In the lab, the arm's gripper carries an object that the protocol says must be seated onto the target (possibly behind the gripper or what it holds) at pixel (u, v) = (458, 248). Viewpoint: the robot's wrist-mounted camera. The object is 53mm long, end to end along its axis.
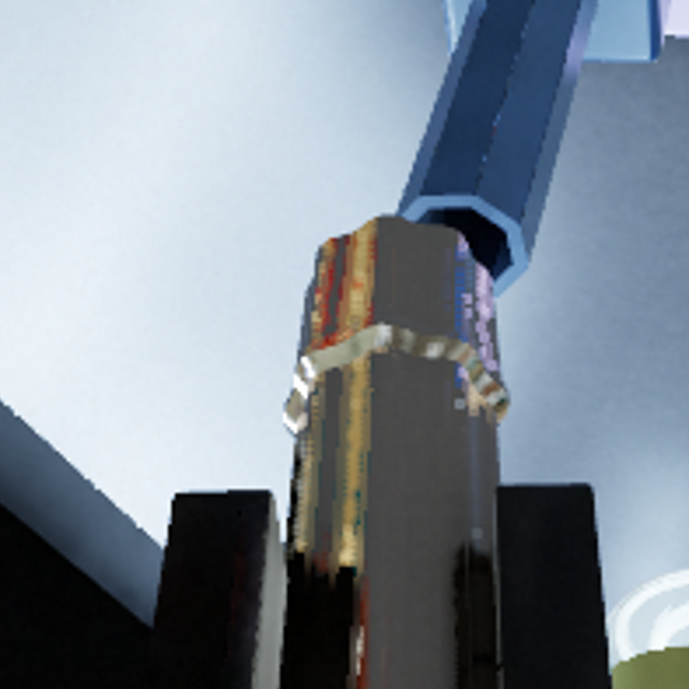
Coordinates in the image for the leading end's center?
(397, 291)

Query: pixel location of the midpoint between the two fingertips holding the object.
(393, 571)

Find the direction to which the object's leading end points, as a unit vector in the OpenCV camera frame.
[0.01, -0.68, 0.74]

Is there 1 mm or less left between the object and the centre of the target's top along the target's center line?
No

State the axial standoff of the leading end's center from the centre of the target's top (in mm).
9.7

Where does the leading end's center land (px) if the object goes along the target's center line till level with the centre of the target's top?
(421, 222)

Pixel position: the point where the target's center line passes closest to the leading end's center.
(437, 317)

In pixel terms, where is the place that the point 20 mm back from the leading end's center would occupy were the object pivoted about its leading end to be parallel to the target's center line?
(343, 453)

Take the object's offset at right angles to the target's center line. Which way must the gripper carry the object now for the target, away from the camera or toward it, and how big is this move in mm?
Away from the camera, 1.6 mm.

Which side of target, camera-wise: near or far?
Near.

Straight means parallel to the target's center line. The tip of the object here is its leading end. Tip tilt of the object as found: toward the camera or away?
As found, the tip is tilted 7° away from the camera.

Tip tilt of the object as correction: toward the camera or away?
As correction, the tip should be tilted 7° toward the camera.

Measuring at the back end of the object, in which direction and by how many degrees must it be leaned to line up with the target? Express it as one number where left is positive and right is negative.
+11°

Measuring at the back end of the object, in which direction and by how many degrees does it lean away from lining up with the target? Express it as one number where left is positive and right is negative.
-11°
